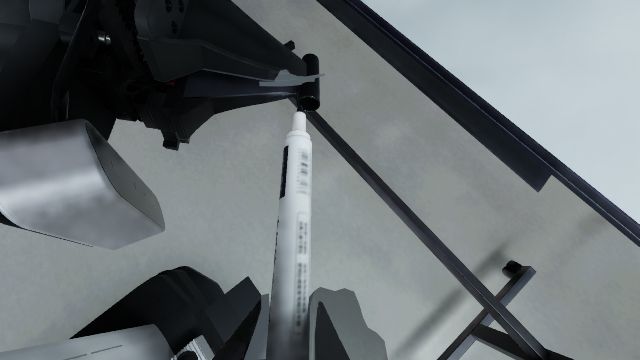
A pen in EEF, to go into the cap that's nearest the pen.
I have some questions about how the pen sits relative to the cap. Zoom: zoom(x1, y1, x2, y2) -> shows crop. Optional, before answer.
zoom(240, 60, 340, 160)
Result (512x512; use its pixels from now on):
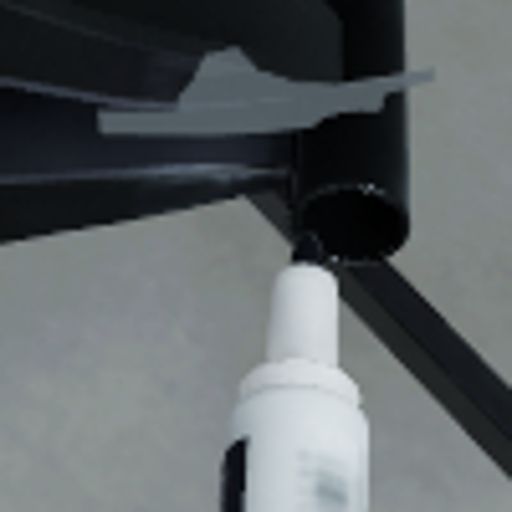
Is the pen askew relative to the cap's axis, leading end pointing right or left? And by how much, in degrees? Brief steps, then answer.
Leading end at [307, 234]
30 mm back along its center line: [296, 453]
If it were straight, that would be at [293, 461]
The difference has a component of 2.6 px right
At about 9.65 px/mm, that's 2.6 / 9.65 = 0.3 mm
Its back end leans asin(0.3 / 30) = 1° that way, so its leading end points left
Answer: Left, 1°
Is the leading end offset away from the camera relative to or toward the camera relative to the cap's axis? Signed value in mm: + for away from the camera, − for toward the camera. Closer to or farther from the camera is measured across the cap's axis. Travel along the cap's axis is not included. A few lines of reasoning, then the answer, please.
Leading end at [307, 234], cap at [349, 227]
Gap along the axis ≈ 3.3 mm
Pushed straight in, it lands at [308, 212]
Its miss has a component of 12.1 px toward the camera
Scale that way ≈ 5.93 px/mm
Offset = 12.1 / 5.93 = 2.0 mm
Answer: -2.0
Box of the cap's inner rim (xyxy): [299, 191, 399, 260]
